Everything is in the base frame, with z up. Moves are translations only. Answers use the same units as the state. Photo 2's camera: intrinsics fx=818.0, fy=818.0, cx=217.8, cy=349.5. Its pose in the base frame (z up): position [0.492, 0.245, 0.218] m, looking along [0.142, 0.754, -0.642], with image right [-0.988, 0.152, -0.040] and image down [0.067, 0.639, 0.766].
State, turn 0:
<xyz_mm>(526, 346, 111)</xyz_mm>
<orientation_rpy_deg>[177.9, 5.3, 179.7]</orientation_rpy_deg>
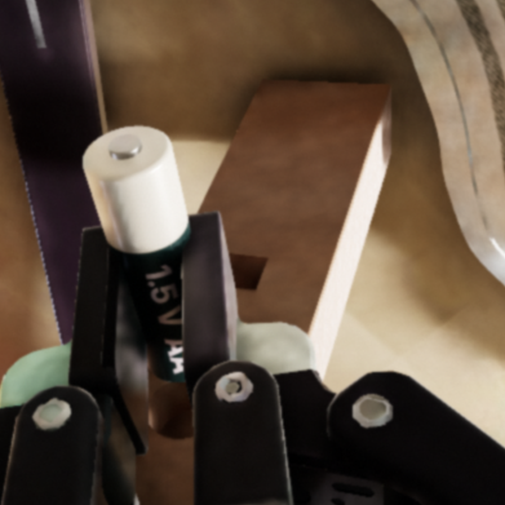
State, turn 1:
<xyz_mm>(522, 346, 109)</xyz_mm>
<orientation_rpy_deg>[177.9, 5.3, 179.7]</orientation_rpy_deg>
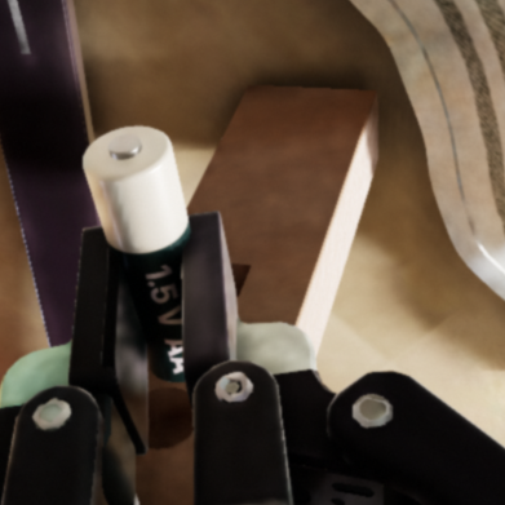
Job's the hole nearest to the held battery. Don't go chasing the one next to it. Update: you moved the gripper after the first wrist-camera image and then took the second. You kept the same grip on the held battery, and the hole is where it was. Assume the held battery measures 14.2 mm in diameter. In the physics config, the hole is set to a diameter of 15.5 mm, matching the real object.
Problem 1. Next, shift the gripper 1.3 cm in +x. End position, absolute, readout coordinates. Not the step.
(535, 346, 109)
